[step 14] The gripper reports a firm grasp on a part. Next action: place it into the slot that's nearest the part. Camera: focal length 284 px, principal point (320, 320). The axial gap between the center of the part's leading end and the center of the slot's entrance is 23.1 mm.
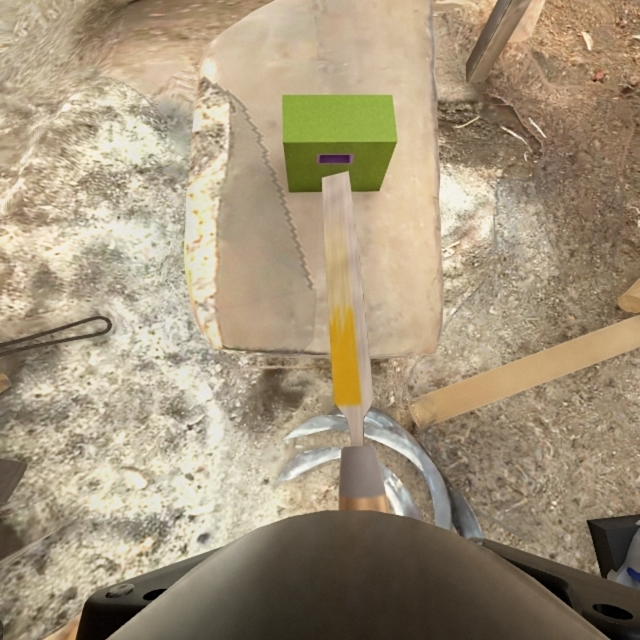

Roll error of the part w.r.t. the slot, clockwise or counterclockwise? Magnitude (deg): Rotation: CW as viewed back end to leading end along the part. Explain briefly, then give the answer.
Across its leading end, its midline runs from (322, 180) to (348, 173)
Matched to the slot, that would run from (321, 176) to (349, 176)
So it's rolled about 16° counterclockwise
Answer: counterclockwise, 16°
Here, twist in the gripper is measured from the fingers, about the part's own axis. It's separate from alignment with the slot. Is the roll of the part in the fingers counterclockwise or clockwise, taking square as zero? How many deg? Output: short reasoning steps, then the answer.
Across its leading end, its midline runs from (322, 180) to (348, 173)
Square in the fingers, that would run from (322, 178) to (349, 174)
So it's rolled about 7° counterclockwise
Answer: counterclockwise, 7°
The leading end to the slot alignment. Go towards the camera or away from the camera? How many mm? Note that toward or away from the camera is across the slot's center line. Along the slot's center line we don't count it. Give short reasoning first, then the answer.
Leading end at (335, 176), slot at (335, 159)
Gap along the axis ≈ 23.1 mm
Pushed straight in, it lands at (333, 151)
Its miss has a component of 7.9 px towards the camera
Scale that way ≈ 0.96 px/mm
Offset = 7.9 / 0.96 = 8.2 mm
Answer: away, 8.2 mm
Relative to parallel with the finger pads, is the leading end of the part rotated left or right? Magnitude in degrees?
left, 1°
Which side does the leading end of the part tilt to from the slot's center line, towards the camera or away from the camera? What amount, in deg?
away, 10°
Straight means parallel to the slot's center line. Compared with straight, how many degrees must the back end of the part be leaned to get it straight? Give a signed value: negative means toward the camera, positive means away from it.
+10°
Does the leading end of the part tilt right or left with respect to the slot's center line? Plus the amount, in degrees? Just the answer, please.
left, 1°
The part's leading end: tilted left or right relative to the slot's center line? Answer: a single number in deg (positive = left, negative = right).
1
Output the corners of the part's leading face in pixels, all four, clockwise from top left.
(321, 177), (348, 170), (349, 175), (323, 182)
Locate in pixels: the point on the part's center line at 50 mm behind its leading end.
(339, 228)
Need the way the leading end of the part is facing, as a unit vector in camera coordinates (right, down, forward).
[-0.04, -0.93, 0.37]
